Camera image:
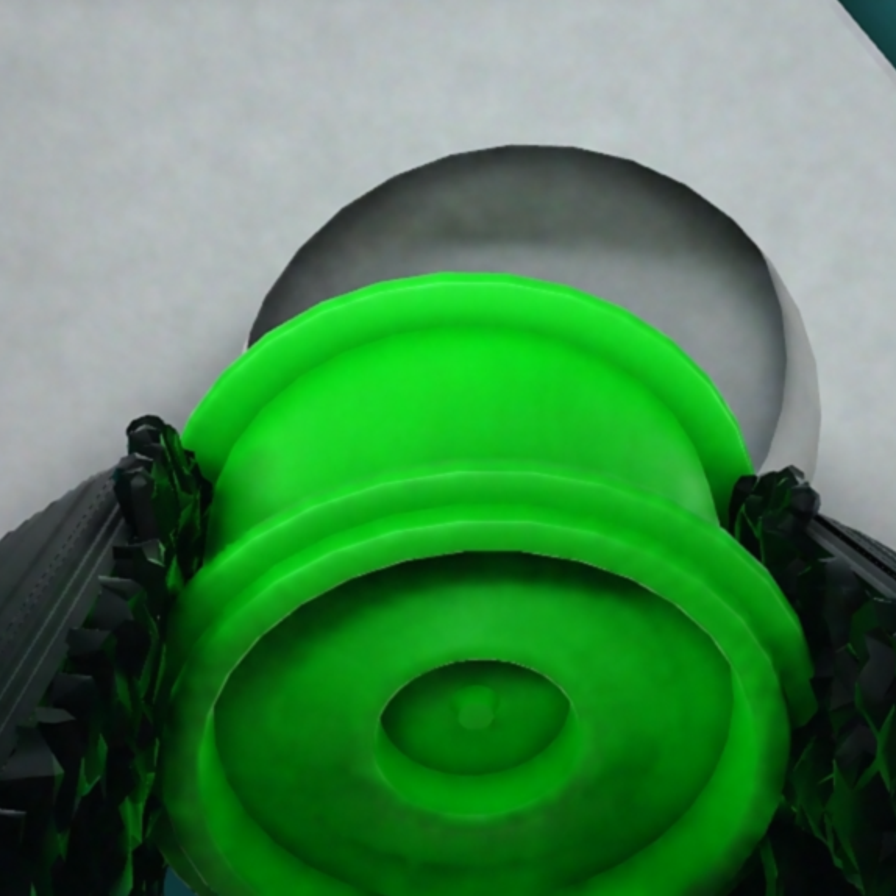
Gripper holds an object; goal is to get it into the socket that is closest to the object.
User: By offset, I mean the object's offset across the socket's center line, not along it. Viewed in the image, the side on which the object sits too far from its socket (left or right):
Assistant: Left
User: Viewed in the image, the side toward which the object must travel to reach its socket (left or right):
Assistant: Right
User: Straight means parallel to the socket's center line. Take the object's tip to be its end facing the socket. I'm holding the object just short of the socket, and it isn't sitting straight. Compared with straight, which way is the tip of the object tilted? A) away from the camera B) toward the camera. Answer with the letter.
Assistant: B
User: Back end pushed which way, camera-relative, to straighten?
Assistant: Toward the camera.
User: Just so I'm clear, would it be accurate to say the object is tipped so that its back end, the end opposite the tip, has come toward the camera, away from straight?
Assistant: No
